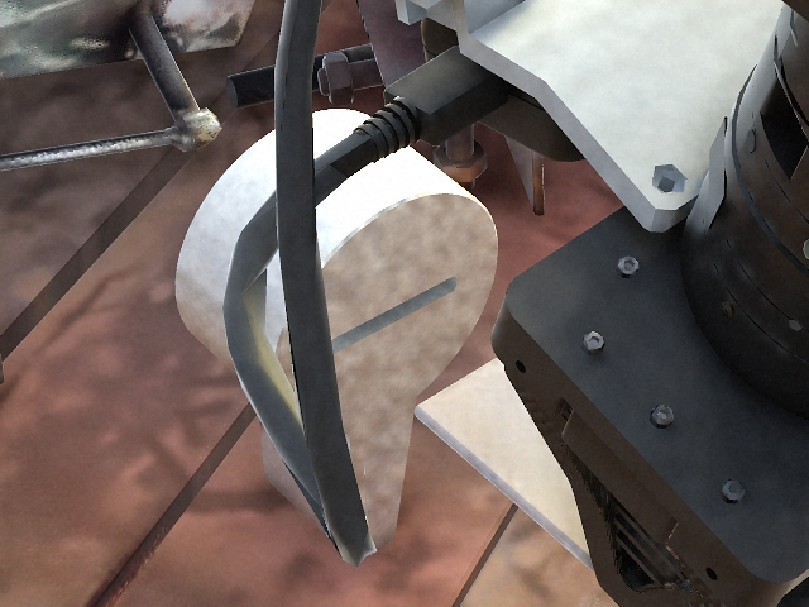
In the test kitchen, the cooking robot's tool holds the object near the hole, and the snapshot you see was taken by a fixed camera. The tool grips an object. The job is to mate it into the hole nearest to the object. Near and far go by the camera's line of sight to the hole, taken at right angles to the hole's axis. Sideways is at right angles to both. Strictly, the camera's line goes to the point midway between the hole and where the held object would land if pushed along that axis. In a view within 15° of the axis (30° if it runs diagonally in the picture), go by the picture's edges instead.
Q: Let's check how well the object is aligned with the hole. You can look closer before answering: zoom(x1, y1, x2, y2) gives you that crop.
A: zoom(280, 180, 610, 510)
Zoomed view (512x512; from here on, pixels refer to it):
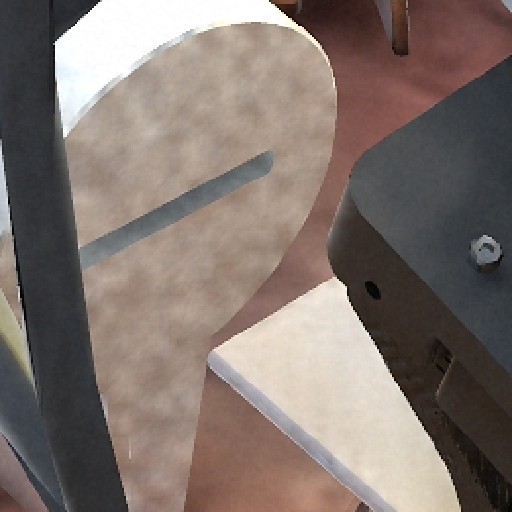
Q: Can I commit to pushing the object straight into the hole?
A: Not yet. Roll the object 4° clockwise, as seen from its tail end. Move the object 3.4 mm toward the bottom of the picture and 5.0 mm nearer to the camera. Then push it straight in.
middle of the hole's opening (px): [169, 213]
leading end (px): [308, 297]
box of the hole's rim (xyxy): [61, 146, 274, 281]
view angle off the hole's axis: 56°
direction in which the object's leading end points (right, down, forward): [-0.63, -0.53, 0.56]
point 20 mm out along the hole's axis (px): [262, 291]
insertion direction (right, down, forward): [-0.64, -0.54, 0.55]
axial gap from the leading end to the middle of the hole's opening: 23.2 mm
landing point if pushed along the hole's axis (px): [200, 207]
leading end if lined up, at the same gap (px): [278, 304]
